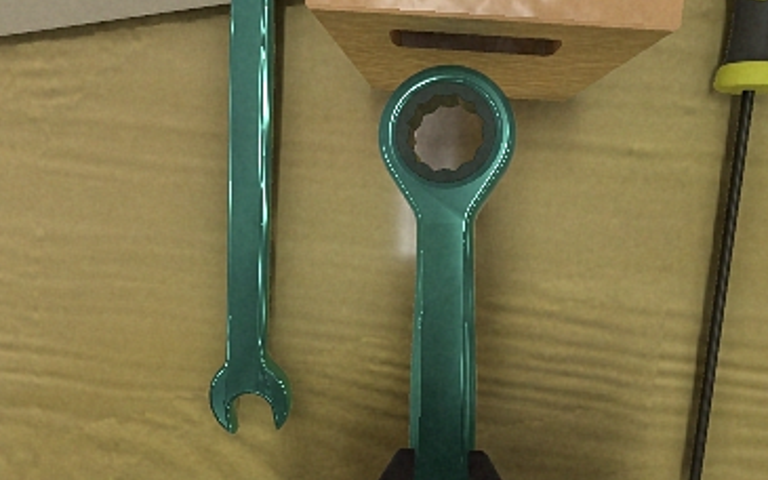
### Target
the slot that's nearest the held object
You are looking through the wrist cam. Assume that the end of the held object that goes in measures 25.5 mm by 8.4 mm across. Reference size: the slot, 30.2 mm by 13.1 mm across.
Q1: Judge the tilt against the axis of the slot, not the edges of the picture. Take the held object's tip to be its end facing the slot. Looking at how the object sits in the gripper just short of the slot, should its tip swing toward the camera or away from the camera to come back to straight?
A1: Its tip should swing 8° toward the camera.

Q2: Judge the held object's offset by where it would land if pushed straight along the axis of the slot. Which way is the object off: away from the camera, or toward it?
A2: away

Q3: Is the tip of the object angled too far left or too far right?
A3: Too far left

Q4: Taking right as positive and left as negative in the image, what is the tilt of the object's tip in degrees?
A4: -4°

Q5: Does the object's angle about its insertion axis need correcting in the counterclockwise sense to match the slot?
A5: No.

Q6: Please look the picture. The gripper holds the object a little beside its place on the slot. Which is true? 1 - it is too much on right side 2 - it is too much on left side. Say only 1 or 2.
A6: 2

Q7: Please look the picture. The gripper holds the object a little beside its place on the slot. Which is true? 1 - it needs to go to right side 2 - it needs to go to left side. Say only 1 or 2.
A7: 1
